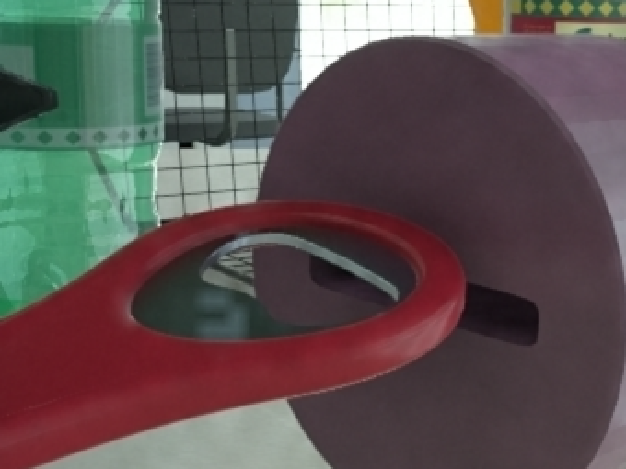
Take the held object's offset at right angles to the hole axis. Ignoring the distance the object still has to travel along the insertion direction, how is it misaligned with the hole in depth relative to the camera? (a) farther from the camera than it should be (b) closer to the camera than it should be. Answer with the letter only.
b

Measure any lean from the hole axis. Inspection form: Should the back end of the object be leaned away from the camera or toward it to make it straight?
The back end should be leaned 6° toward the camera.

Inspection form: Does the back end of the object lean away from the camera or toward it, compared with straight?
The back end leans 6° away from the camera.

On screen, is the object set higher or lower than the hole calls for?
higher

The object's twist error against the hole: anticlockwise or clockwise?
The twist error is clockwise.

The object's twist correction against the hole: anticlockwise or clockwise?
The twist correction is anticlockwise.

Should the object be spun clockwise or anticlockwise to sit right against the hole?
anticlockwise

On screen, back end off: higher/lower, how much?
Lower, 9°
